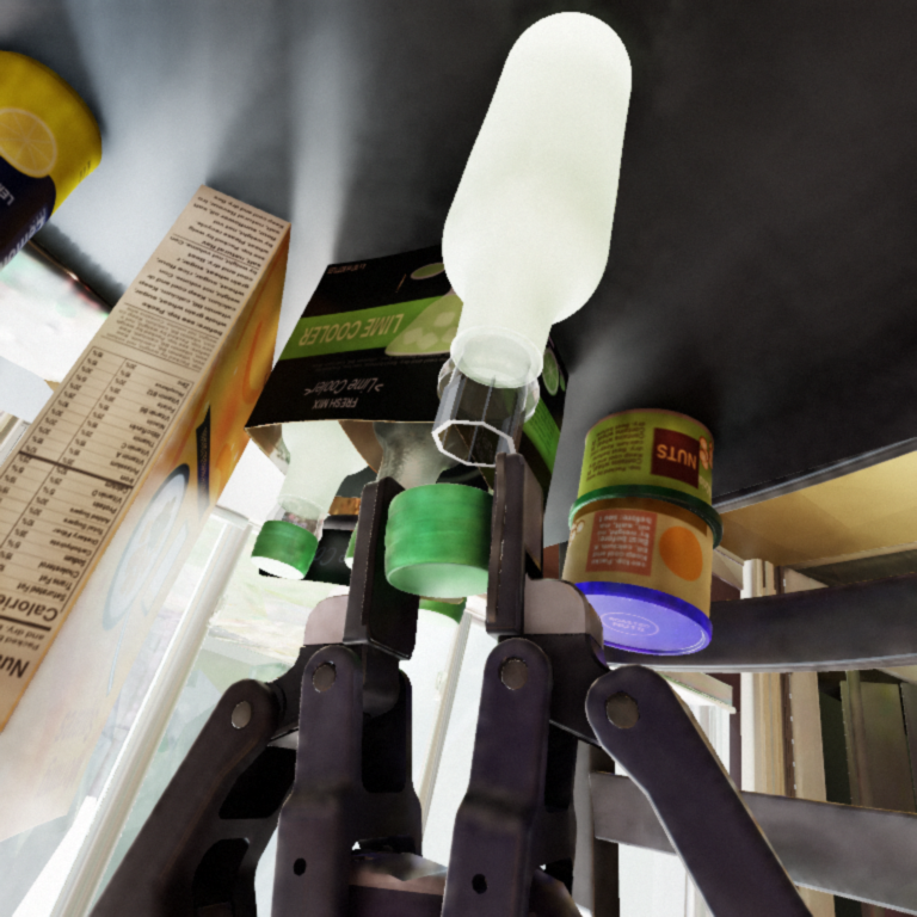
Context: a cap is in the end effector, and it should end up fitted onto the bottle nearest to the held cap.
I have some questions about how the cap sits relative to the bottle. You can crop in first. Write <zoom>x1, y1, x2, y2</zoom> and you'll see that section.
<zoom>320, 370, 560, 610</zoom>
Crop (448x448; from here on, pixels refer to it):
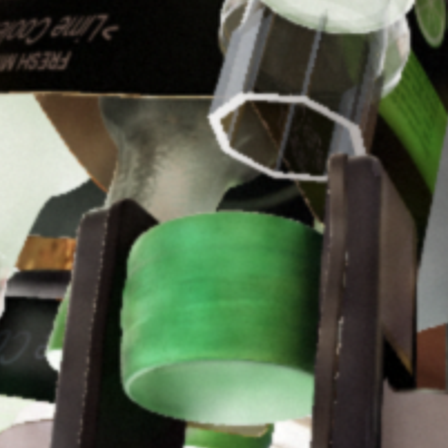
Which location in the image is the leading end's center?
(236, 255)
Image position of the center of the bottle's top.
(287, 139)
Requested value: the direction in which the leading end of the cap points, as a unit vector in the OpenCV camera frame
[0.02, -0.87, 0.50]
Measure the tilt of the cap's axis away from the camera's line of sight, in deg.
64.6
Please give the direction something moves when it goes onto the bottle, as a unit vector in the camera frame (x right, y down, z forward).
[0.22, -0.84, 0.49]
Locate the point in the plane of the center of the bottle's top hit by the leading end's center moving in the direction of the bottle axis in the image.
(267, 136)
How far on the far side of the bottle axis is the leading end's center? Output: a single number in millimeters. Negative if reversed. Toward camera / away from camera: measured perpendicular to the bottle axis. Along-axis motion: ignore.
+0.6
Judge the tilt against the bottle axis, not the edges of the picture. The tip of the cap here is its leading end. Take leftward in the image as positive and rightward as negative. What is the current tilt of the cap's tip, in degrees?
11.9°
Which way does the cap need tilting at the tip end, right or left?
Right
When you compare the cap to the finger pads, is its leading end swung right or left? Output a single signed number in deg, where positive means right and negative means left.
-1.6
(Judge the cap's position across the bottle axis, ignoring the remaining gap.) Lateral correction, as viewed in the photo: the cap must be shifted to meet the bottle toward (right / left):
Right
